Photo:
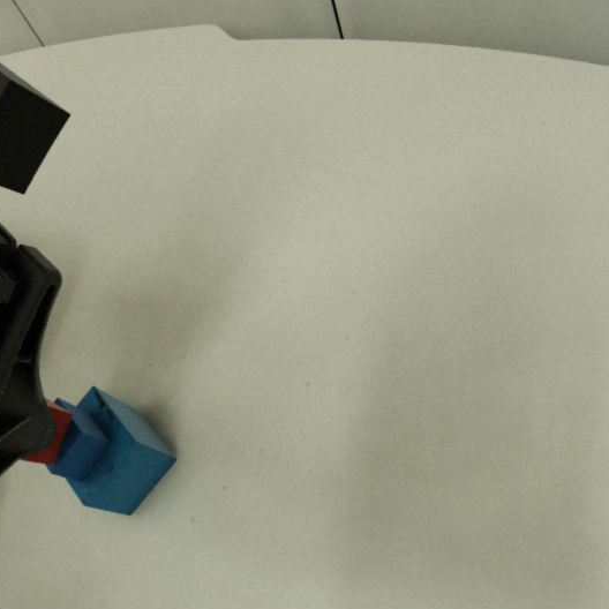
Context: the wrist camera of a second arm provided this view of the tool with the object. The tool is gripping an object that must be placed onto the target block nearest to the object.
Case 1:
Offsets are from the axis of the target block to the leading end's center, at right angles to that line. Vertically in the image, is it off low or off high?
High
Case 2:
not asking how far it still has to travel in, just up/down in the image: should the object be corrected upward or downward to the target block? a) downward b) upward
a
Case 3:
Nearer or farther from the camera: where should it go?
nearer
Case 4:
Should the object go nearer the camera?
Yes
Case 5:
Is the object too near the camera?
No
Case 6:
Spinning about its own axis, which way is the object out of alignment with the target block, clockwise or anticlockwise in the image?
It's out anticlockwise.
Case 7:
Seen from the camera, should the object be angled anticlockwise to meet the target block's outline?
No
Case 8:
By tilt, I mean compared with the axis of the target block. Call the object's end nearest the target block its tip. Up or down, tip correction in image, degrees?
Down 5°
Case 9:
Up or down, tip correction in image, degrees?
Down 5°
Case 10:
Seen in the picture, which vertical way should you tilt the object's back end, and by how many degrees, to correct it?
Up, 5°
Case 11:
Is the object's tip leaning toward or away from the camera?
It's leaning away from the camera.
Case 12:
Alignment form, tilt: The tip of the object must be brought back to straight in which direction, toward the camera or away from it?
The tip must be brought back 9° toward the camera.
